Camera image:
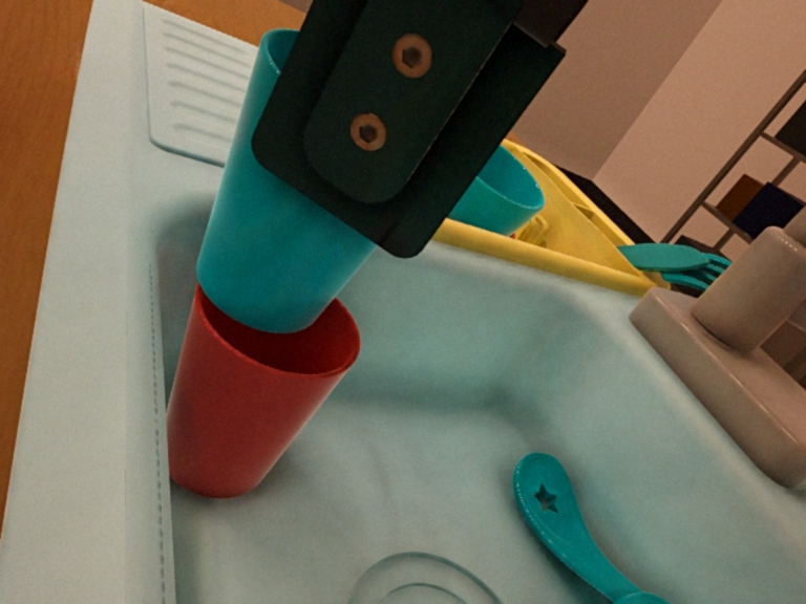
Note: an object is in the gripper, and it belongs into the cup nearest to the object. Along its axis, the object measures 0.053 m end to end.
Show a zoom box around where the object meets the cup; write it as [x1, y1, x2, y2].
[0, 100, 400, 500]
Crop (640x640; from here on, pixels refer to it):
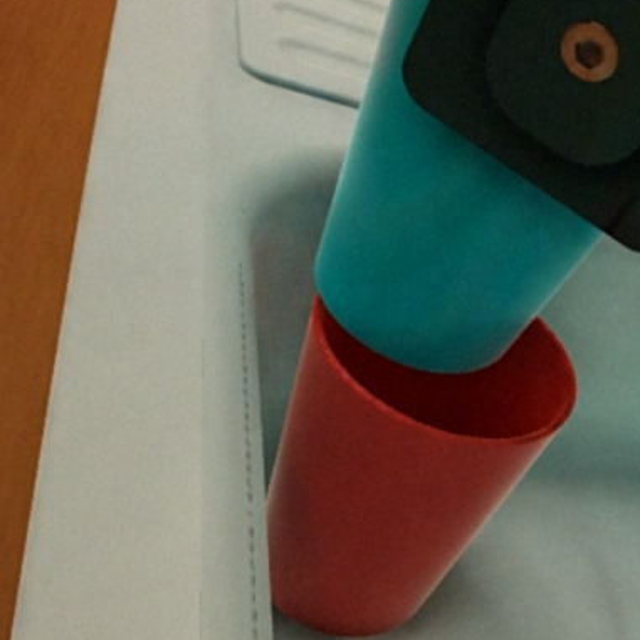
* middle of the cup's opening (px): (453, 342)
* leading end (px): (418, 296)
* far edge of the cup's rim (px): (479, 280)
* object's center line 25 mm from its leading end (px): (486, 168)
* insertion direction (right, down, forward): [-0.46, 0.75, 0.48]
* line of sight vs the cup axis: 55°
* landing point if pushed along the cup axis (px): (410, 313)
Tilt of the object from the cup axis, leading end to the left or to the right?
left
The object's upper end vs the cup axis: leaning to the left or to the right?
right
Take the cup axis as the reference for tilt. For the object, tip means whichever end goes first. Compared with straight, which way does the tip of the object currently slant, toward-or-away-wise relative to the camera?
Away from the camera
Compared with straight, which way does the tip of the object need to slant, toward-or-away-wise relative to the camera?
Toward the camera
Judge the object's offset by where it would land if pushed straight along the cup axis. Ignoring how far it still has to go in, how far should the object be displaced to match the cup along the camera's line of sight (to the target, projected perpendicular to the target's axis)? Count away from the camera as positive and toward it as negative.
-2.4 mm
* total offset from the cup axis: 8.0 mm
